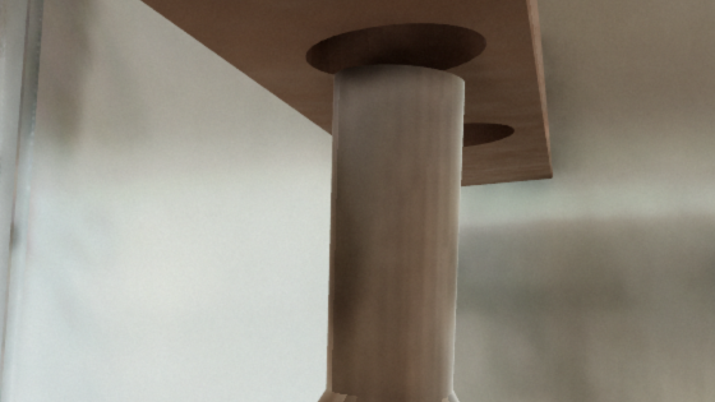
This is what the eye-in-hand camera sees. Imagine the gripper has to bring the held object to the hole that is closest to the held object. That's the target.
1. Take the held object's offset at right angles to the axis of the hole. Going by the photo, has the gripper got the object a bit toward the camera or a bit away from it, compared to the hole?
A bit away from the camera, 1.8 mm.

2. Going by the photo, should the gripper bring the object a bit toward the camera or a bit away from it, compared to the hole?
A bit toward the camera, 1.8 mm.

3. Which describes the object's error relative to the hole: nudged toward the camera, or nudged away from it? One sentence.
It's nudged away from the camera.

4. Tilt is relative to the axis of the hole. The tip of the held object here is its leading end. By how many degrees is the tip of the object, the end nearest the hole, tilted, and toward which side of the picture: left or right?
7° to the right

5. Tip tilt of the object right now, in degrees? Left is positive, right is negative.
-7°

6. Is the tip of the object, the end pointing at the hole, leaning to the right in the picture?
Yes
